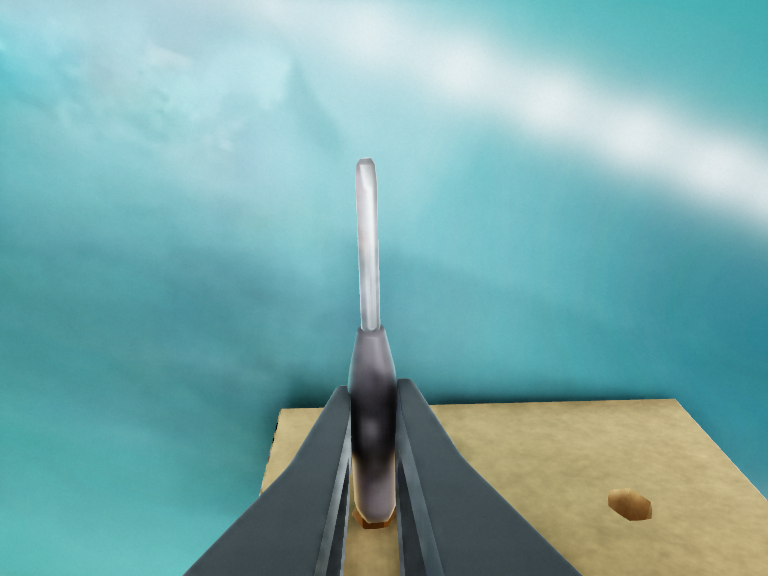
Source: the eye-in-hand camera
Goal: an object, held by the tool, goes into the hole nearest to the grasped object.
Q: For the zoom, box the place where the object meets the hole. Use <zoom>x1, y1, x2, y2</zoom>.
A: <zoom>270, 370, 450, 550</zoom>
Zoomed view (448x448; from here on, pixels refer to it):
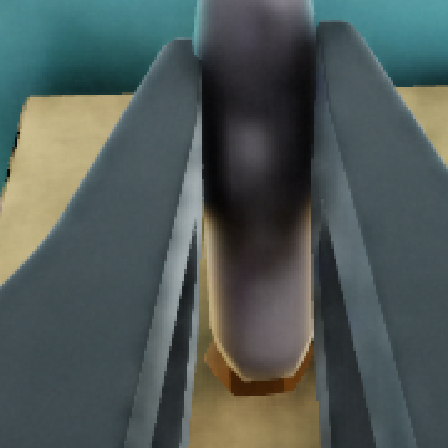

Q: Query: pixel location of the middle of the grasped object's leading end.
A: (264, 349)

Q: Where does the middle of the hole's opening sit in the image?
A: (259, 353)

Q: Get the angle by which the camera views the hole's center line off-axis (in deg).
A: 43

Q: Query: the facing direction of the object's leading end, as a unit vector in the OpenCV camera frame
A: [0.01, 0.88, 0.48]

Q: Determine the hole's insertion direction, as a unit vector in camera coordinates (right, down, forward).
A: [0.01, 0.91, 0.41]

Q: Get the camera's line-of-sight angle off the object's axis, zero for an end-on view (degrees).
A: 38

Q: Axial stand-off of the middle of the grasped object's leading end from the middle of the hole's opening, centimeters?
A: 0.06 cm

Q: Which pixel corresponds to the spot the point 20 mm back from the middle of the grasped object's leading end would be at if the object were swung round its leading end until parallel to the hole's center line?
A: (261, 188)

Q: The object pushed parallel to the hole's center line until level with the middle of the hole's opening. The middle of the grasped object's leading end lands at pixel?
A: (265, 354)

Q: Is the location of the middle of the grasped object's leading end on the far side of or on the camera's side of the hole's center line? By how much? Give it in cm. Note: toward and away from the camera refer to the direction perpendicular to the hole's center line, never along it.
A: 0.01 cm to the camera's side

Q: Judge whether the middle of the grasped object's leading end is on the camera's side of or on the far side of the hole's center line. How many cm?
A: 0.01 cm to the camera's side

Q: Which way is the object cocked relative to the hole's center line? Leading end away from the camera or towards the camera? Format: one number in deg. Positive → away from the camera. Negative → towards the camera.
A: 5

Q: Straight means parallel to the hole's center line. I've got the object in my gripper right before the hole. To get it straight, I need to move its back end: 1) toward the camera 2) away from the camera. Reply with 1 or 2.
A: 2

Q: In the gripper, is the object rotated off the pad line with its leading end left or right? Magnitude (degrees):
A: 2° right

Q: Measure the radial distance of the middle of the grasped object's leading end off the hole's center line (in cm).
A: 0.05
